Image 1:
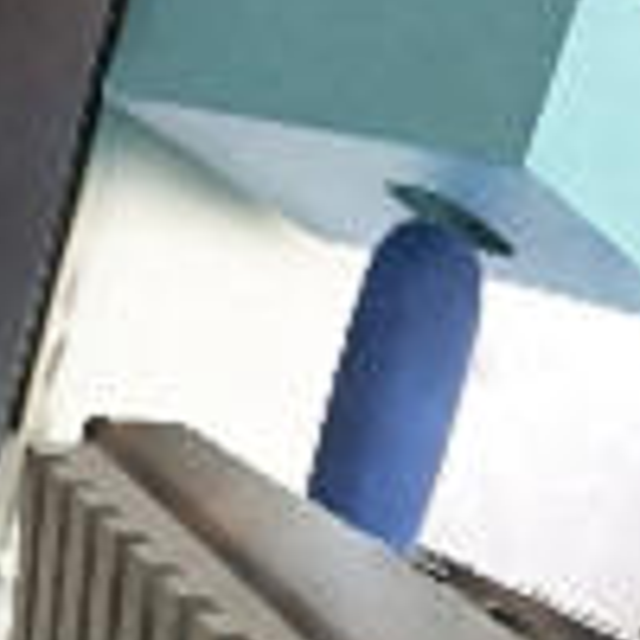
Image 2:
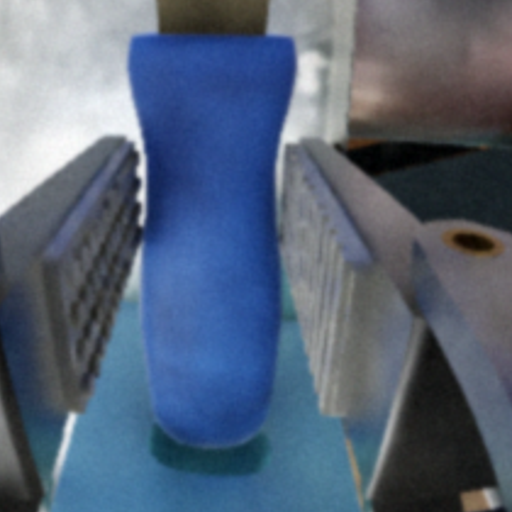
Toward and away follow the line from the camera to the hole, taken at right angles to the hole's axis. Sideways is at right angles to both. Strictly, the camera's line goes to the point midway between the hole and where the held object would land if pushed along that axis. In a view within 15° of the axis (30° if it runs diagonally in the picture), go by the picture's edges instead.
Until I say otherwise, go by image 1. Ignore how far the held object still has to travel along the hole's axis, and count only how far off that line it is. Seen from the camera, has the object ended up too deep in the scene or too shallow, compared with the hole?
Too deep
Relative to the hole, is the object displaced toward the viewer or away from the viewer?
Away from the viewer
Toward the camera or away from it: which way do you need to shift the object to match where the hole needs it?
Toward
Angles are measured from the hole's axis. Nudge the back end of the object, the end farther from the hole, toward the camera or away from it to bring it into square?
Toward the camera
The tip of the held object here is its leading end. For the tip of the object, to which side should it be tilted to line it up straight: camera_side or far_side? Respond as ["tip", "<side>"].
["tip", "far_side"]
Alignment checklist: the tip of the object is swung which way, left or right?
left
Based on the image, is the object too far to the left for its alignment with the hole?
Yes
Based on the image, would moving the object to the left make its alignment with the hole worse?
Yes
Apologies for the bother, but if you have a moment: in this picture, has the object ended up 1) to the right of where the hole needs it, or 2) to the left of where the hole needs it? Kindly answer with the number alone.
2
